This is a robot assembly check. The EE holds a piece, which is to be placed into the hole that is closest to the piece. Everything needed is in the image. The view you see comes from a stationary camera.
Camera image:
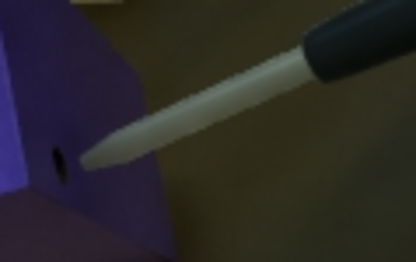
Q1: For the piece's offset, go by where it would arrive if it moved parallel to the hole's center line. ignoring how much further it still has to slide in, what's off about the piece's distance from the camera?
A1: it's too far
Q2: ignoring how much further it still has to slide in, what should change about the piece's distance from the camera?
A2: make it closer
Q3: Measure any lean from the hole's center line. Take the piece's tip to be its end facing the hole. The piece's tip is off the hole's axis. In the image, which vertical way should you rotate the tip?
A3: Up
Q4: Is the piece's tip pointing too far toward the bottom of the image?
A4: Yes
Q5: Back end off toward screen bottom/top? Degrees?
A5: Toward screen top, 9°
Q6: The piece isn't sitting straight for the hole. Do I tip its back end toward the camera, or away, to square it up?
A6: Away
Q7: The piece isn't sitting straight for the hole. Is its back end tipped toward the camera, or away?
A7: Toward
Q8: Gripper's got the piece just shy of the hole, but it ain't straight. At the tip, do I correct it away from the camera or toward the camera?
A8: Toward
